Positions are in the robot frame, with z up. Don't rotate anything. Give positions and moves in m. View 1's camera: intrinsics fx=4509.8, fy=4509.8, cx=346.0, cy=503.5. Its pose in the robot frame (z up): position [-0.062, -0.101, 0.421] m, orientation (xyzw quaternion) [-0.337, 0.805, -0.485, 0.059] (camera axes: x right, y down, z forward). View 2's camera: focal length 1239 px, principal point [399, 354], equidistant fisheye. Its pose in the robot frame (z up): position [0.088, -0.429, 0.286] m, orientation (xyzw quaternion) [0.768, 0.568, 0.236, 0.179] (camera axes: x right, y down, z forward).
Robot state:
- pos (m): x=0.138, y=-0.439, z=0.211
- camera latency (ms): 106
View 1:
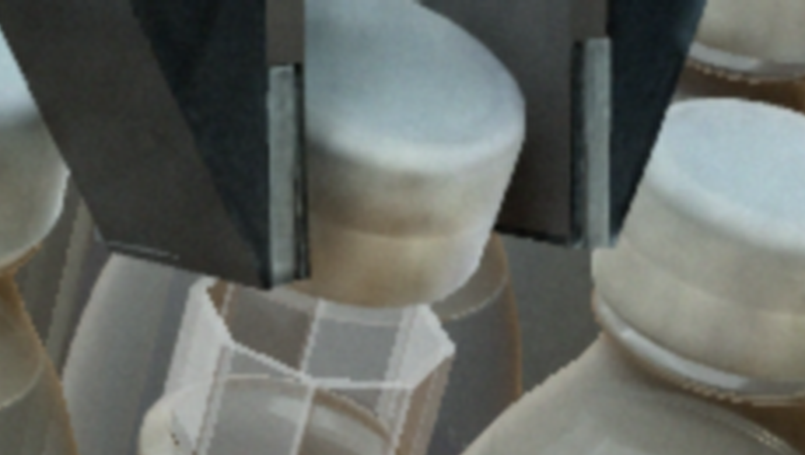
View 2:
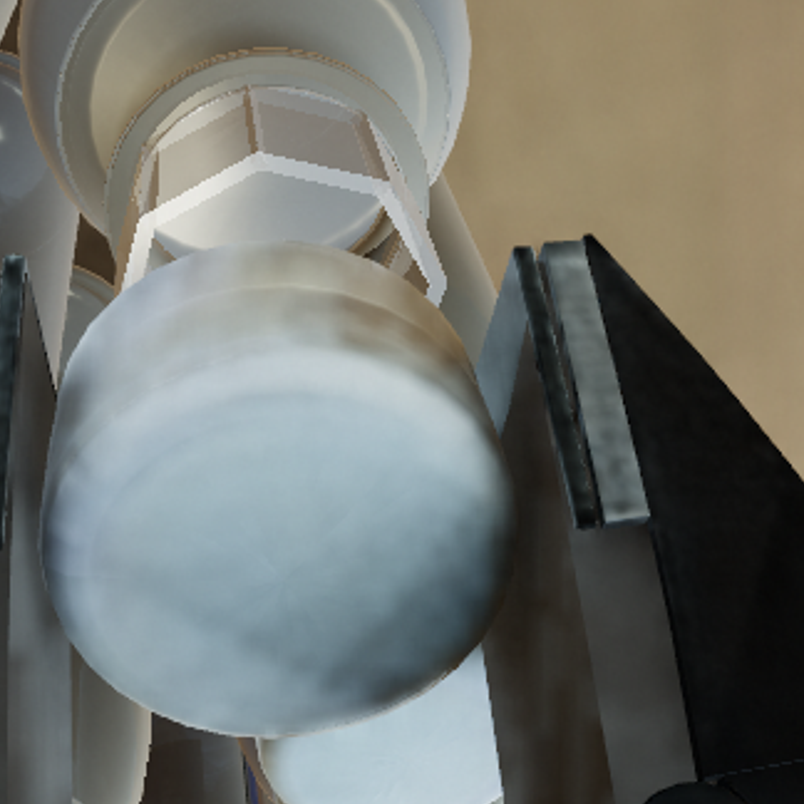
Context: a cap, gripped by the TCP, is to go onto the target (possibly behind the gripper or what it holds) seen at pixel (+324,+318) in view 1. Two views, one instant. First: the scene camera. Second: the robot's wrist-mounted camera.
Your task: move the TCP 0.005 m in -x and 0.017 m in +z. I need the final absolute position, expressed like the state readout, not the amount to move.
x=0.133, y=-0.439, z=0.228

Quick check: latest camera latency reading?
106 ms

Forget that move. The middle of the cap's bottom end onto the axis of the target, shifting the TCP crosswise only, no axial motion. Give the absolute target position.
x=0.133, y=-0.436, z=0.211
